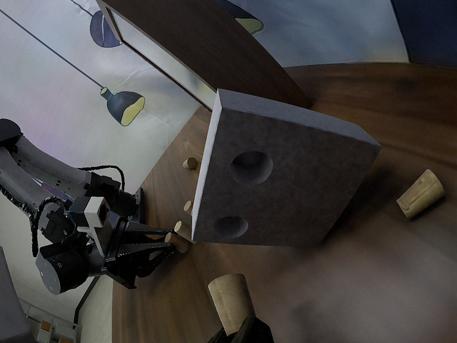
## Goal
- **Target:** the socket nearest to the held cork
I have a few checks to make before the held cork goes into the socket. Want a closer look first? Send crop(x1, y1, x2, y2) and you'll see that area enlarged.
crop(130, 143, 330, 343)
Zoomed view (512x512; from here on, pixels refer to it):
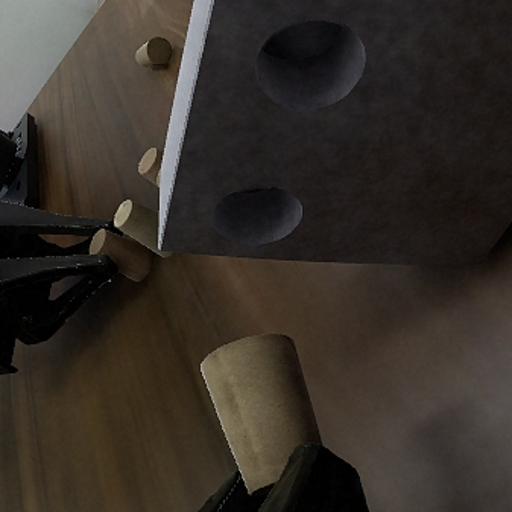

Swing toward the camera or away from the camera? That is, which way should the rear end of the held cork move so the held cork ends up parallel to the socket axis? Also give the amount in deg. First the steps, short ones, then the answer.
Leading end at x=247, y=356
20 mm back along its center line: x=274, y=439
If it were straight, that would be at x=256, y=440
The difference has a component of 2.6 px away from the camera
At about 1.53 px/mm, that's 2.6 / 1.53 = 1.7 mm
Its rear end leans asin(1.7 / 20) = 5° that way, so its leading end points toward the camera
Answer: Toward, 5 deg

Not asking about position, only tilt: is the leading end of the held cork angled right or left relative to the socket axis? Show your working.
Leading end at x=247, y=356
20 mm back along its center line: x=274, y=439
If it were straight, that would be at x=256, y=440
The difference has a component of 18.5 px right
At about 5.0 px/mm, that's 18.5 / 5.0 = 3.7 mm
Its rear end leans asin(3.7 / 20) = 11° that way, so its leading end points left
Answer: Left

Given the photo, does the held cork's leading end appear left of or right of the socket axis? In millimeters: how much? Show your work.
Leading end at x=247, y=356, socket at x=257, y=217
Gap along the axis ≈ 33.7 mm
Pushed straight in, it lands at x=236, y=237
Its miss has a component of 23.4 px left
Scale that way ≈ 4.03 px/mm
Offset = 23.4 / 4.03 = 5.8 mm
Answer: Left, 5.8 mm

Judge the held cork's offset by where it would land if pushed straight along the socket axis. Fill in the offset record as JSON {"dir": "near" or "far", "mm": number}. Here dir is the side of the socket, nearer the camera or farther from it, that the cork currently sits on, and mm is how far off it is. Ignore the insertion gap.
{"dir": "far", "mm": 7.2}

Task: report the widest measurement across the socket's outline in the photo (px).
90 px

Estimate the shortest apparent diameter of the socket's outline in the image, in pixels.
58 px

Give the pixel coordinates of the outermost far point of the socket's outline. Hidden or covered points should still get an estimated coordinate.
x=259, y=244

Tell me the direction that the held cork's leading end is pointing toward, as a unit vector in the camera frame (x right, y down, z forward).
[-0.28, -0.62, 0.73]
